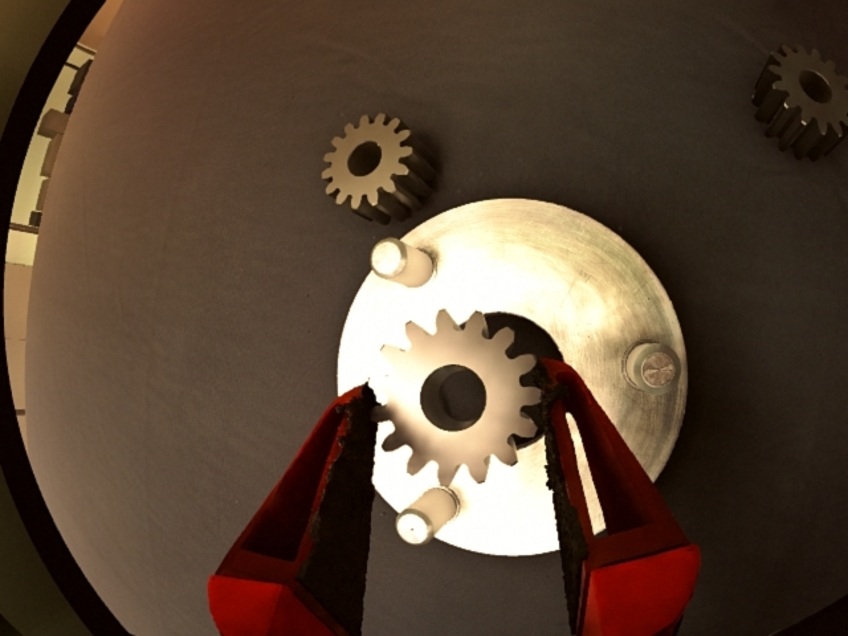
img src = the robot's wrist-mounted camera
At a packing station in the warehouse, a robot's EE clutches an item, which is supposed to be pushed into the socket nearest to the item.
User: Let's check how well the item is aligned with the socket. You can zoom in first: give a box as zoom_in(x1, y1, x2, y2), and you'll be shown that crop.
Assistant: zoom_in(360, 250, 630, 520)
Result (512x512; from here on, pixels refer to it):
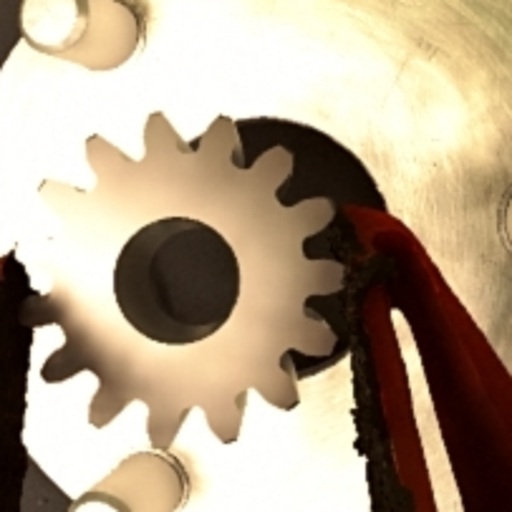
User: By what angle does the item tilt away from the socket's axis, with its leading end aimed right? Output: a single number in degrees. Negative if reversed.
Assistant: -11
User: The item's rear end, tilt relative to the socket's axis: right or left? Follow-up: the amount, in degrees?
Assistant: 11 deg right
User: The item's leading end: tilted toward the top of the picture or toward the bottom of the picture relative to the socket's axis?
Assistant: down
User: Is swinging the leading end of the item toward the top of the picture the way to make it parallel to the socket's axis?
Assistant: yes
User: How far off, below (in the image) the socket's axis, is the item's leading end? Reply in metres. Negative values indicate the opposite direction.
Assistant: 0.0011
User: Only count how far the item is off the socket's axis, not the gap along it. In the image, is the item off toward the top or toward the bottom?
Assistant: Bottom
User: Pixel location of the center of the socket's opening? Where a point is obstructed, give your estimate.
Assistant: (259, 252)
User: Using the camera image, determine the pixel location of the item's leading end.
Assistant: (197, 276)
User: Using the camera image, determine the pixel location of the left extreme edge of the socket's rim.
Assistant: (134, 249)
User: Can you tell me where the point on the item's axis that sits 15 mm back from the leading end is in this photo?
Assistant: (186, 279)
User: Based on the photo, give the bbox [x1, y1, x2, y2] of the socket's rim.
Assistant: [134, 118, 393, 382]
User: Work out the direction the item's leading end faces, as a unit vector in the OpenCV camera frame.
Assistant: [0.20, 0.16, 0.97]
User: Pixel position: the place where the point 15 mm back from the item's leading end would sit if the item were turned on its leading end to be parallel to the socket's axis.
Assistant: (164, 289)
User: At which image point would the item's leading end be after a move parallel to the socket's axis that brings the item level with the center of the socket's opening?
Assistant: (246, 258)
